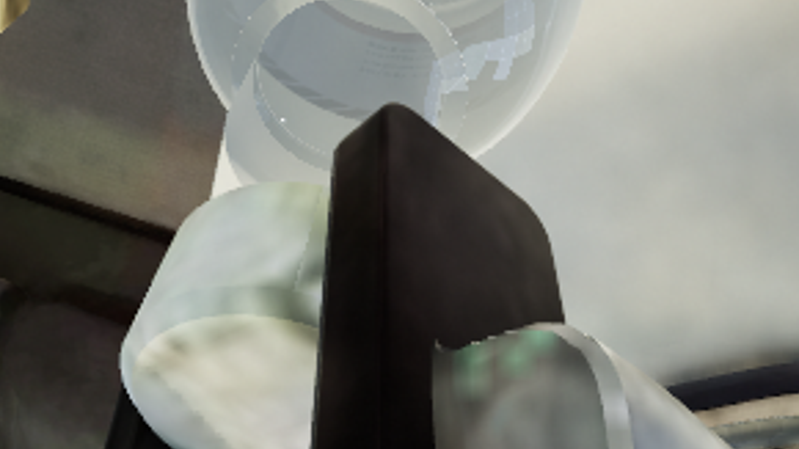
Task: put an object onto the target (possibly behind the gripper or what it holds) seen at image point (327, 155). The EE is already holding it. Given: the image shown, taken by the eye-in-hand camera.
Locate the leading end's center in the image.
[306, 294]
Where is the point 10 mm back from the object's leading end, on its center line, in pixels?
[285, 376]
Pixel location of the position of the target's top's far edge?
[305, 230]
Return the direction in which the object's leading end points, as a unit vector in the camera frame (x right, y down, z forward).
[0.14, -0.66, 0.74]
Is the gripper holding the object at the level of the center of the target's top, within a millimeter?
No
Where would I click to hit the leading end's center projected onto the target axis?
[290, 270]
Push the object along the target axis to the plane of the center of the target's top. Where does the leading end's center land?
[340, 177]
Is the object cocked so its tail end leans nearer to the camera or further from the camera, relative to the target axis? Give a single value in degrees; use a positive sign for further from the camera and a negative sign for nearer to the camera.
-0.7
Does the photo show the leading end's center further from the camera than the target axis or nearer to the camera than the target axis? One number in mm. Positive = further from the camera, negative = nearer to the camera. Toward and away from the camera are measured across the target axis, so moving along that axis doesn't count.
3
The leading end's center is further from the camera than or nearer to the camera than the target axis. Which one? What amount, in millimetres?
3 mm further
